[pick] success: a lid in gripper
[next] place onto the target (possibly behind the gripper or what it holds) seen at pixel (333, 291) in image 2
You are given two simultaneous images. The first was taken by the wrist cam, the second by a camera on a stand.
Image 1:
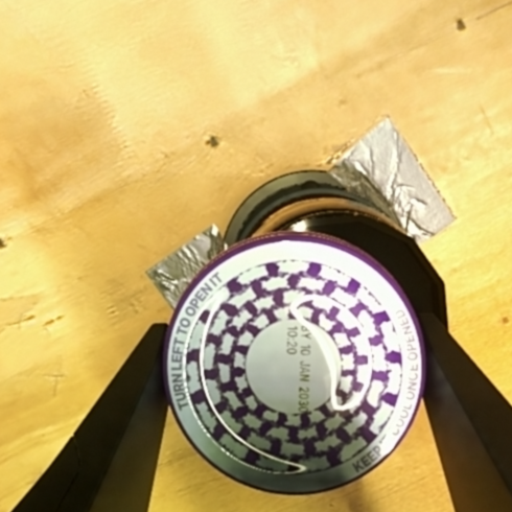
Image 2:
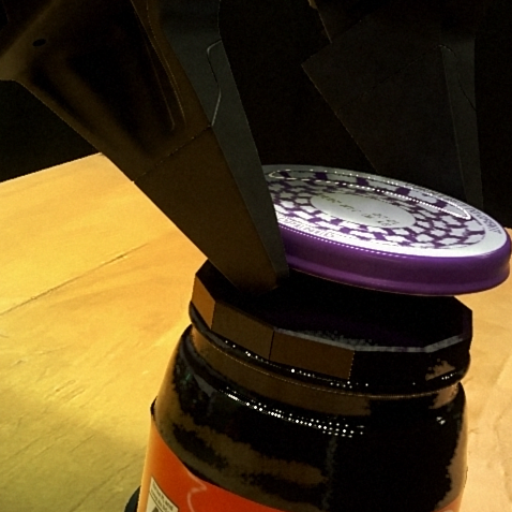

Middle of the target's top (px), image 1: (342, 320)
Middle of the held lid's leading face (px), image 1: (292, 358)
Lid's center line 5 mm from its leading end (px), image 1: (293, 364)
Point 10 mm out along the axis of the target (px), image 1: (347, 330)
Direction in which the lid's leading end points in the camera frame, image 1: [0.03, -0.03, 1.00]
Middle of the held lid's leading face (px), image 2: (356, 237)
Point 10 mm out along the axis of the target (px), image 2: (341, 248)
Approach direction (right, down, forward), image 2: [-0.11, 0.95, 0.29]
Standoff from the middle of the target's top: 8.4 mm
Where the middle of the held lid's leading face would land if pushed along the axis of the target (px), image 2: (349, 271)
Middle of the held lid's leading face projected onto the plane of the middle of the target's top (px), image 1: (292, 348)
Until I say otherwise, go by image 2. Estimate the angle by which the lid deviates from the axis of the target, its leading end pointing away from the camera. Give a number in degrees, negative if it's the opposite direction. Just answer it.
0
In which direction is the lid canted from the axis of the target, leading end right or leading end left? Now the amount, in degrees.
Left, 1°
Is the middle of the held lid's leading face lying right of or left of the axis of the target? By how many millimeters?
Right, 2.7 mm
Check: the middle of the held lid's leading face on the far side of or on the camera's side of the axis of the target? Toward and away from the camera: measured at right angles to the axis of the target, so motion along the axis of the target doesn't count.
Far side
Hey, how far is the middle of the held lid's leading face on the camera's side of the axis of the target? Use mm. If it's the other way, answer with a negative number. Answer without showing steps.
-16.0
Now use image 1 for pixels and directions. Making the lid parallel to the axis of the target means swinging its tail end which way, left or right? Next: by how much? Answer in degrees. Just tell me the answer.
0°
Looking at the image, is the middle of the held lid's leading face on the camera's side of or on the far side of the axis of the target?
Far side
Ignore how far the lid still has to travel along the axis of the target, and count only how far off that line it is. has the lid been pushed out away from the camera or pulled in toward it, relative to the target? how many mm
pushed out away from the camera, 3.8 mm
